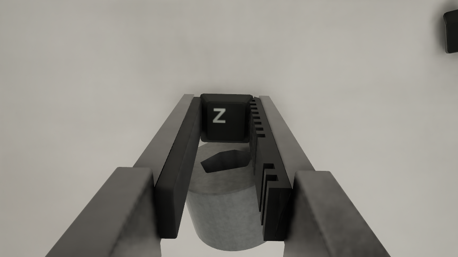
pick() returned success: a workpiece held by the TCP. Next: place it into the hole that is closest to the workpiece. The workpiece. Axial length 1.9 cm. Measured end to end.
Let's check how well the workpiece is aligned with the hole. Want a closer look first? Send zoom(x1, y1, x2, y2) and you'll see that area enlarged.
zoom(170, 70, 290, 190)
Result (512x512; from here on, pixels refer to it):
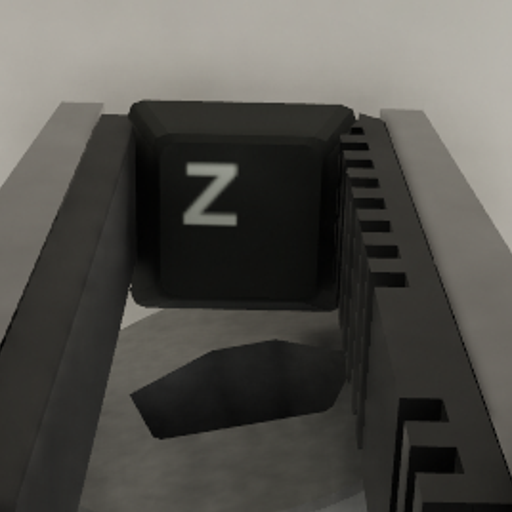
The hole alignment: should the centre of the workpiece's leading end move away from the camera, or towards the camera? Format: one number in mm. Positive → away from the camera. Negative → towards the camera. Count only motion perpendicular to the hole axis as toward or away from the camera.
-6.3
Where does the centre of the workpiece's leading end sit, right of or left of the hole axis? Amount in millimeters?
0.9 mm right
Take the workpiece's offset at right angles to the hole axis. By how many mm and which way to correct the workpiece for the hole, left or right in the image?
0.9 mm left
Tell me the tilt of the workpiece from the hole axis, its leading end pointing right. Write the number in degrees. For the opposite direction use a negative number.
-13
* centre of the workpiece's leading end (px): [237, 316]
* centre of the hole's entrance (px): [242, 382]
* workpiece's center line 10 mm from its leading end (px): [240, 207]
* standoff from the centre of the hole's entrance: 2.8 mm
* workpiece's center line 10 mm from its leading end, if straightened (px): [212, 211]
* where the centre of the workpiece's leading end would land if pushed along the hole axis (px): [244, 344]
